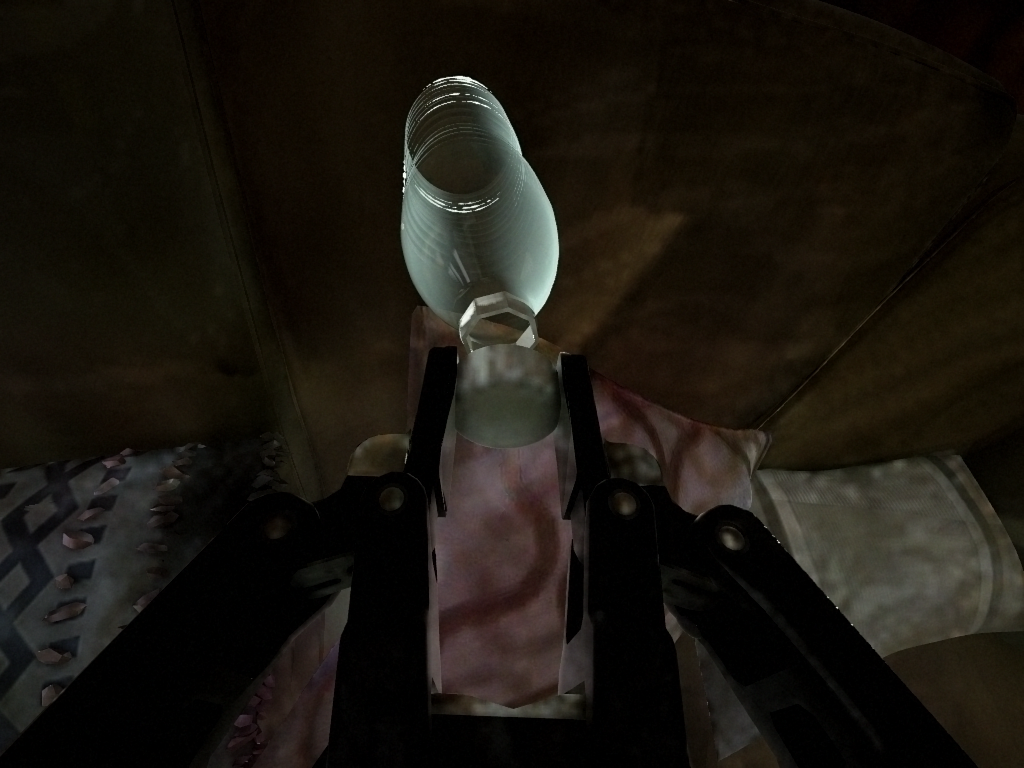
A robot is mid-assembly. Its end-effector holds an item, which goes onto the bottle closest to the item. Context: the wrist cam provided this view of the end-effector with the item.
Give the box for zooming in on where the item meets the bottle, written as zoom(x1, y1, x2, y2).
zoom(380, 260, 610, 490)
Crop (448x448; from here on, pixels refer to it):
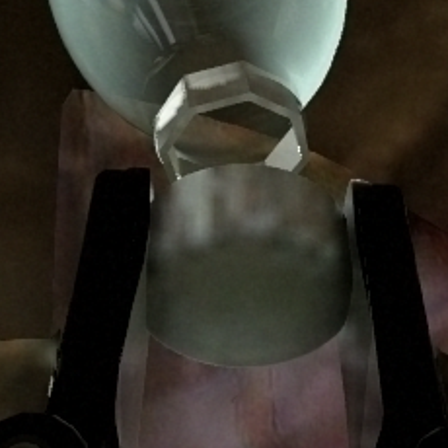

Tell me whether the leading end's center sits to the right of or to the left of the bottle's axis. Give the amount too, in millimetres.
1.3 mm left

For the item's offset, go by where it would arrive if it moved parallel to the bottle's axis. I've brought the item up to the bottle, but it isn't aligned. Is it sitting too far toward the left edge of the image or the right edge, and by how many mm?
The left edge, 1.3 mm

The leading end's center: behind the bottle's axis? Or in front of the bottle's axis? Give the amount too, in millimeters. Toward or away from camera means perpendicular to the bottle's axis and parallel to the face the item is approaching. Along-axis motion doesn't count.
2.3 mm in front

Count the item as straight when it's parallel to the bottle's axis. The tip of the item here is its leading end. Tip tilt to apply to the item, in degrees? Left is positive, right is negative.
+7°

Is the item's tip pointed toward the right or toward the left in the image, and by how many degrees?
Toward the right, 7°
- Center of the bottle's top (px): (235, 156)
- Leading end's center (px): (243, 241)
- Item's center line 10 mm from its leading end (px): (243, 296)
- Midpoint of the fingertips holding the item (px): (244, 223)
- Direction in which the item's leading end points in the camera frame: [-0.01, -0.73, 0.69]
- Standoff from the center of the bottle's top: 20.6 mm
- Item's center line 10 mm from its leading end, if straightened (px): (253, 296)
